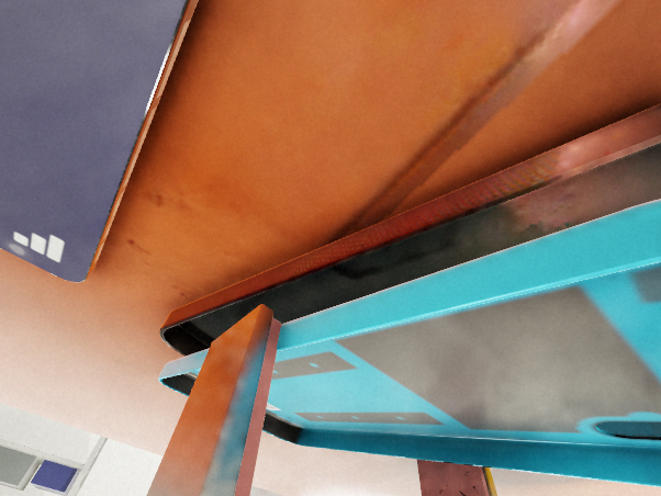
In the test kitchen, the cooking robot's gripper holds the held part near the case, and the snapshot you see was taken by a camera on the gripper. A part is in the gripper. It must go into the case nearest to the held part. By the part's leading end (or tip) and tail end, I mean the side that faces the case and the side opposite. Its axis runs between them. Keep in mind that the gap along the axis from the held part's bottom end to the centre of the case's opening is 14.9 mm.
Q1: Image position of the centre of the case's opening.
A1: [394, 346]

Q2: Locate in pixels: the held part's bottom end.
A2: [365, 387]

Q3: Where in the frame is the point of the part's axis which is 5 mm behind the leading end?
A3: [361, 404]

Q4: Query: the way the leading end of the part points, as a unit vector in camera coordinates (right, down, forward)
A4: [0.28, -0.78, 0.57]

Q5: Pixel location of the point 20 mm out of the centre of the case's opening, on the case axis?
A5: [393, 408]

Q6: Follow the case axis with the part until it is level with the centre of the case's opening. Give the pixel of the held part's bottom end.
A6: [368, 343]

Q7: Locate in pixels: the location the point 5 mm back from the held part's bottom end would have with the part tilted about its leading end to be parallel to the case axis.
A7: [363, 404]

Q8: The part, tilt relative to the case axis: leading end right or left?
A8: right

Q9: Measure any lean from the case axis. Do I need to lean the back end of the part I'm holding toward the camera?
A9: Yes.

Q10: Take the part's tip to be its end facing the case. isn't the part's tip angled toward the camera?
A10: yes

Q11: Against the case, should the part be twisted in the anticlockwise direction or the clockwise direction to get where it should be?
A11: clockwise
